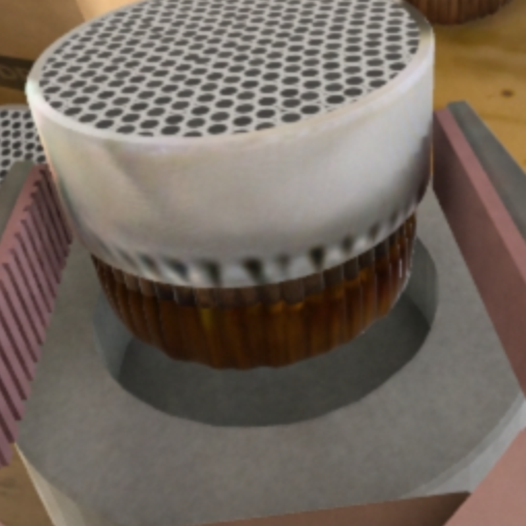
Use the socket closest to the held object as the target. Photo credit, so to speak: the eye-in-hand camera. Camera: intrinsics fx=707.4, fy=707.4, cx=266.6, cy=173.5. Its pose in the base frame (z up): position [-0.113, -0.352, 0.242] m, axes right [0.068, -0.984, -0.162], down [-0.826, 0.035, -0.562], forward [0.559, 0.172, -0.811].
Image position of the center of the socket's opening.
(263, 284)
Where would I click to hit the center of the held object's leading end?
(258, 255)
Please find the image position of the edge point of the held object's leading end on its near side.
(277, 371)
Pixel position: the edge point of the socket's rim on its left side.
(92, 313)
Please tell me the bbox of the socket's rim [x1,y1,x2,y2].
[93, 188, 438, 426]
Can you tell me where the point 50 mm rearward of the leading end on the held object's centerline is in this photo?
(231, 71)
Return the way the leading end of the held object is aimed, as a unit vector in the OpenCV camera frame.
[0.11, 0.83, 0.54]
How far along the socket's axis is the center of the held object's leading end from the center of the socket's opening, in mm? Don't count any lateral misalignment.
2.5 mm
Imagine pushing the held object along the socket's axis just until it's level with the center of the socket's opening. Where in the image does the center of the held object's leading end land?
(259, 262)
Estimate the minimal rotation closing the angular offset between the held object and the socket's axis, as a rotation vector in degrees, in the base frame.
[-1, 1, 0]
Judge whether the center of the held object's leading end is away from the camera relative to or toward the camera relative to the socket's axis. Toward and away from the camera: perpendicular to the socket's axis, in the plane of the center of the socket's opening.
away
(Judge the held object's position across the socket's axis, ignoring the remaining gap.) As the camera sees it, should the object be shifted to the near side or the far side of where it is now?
the near side
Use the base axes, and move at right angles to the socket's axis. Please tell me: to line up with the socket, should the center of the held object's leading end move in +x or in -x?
-x
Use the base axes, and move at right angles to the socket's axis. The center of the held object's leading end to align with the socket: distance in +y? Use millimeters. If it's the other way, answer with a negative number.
-2.1
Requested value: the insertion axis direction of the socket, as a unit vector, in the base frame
[-0.39, 0.00, -0.92]
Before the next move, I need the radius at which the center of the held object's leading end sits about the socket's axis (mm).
8.3 mm
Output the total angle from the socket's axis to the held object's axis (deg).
1.3 degrees
